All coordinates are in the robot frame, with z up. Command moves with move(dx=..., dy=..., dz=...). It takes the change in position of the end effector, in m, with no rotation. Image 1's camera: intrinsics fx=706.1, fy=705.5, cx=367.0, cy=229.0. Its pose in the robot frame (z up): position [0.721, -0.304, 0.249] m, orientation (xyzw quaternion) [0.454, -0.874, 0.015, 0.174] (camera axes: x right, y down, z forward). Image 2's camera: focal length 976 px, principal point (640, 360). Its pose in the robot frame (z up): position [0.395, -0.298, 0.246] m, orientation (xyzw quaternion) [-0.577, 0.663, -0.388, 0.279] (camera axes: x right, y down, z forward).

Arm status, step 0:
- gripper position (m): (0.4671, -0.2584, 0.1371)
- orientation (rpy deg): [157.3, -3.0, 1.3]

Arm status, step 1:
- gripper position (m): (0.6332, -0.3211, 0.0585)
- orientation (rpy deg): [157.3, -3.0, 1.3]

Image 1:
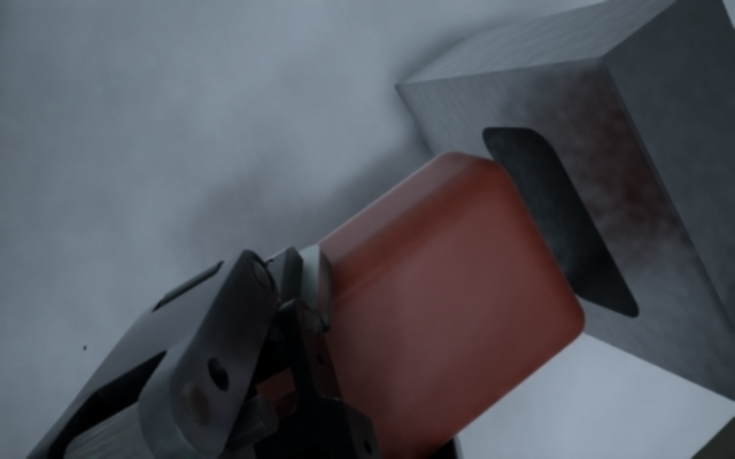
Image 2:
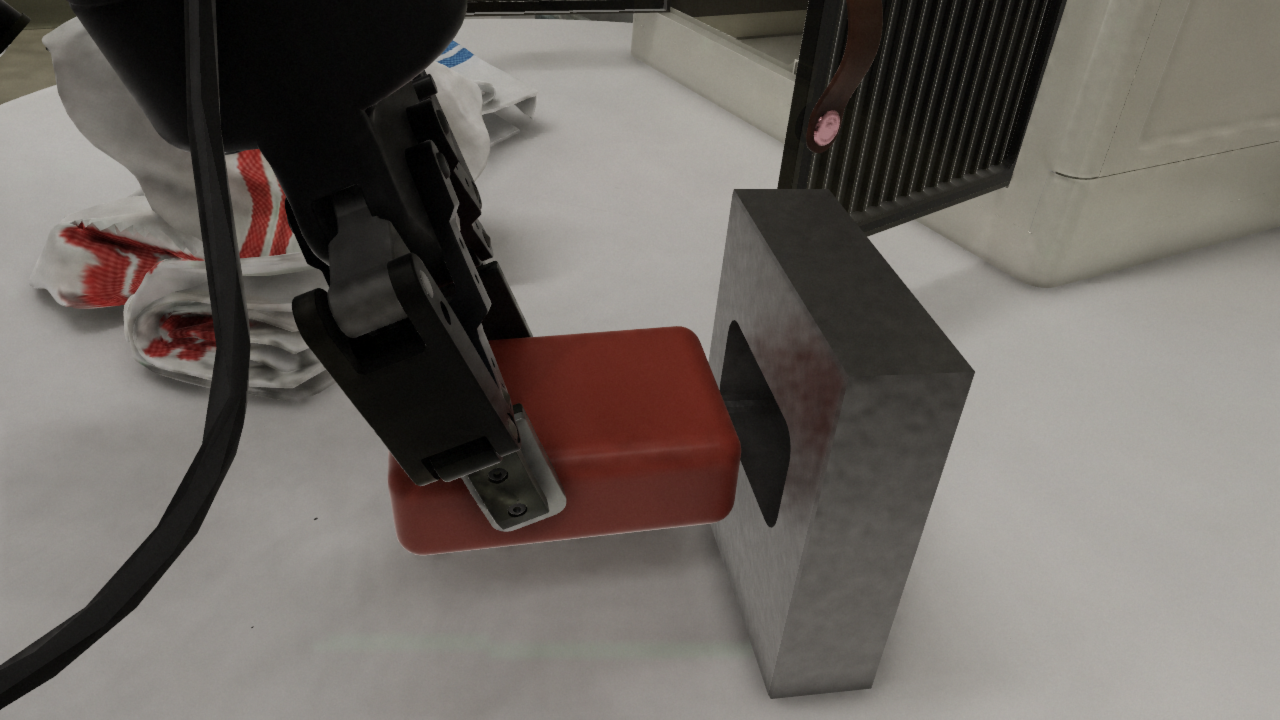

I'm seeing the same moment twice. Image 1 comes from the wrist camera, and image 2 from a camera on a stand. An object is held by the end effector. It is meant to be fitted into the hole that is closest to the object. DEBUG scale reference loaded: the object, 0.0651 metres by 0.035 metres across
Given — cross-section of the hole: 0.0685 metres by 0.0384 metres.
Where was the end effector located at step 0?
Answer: (0.4671, -0.2584, 0.1371)
